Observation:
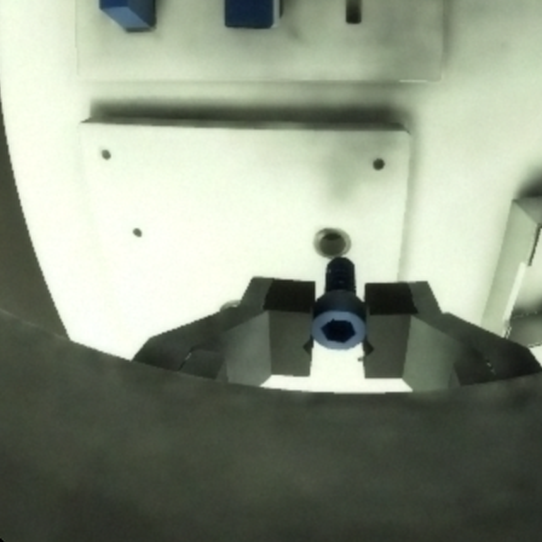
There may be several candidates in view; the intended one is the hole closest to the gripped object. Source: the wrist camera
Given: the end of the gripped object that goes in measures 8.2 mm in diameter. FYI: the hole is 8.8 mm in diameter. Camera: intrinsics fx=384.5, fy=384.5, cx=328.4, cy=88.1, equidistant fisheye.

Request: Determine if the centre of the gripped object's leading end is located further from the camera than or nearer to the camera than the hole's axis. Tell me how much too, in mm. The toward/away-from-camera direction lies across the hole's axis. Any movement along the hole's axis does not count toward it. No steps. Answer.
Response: nearer, 4 mm
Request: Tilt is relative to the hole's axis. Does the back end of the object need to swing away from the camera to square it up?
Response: Yes
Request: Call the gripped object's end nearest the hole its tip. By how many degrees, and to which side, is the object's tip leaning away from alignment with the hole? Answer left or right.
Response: 4 degrees, right
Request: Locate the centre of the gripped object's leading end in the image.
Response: [340, 268]
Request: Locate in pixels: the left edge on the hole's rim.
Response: [318, 245]
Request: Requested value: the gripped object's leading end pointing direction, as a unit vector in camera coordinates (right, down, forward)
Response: [0.05, -0.08, 1.00]
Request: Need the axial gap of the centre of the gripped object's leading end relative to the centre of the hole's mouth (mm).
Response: 19 mm
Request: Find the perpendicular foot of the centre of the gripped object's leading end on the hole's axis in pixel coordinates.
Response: [334, 279]
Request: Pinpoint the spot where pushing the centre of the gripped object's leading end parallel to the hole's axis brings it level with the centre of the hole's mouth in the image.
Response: [337, 233]
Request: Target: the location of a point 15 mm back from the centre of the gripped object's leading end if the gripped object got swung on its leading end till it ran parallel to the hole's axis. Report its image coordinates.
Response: [343, 302]
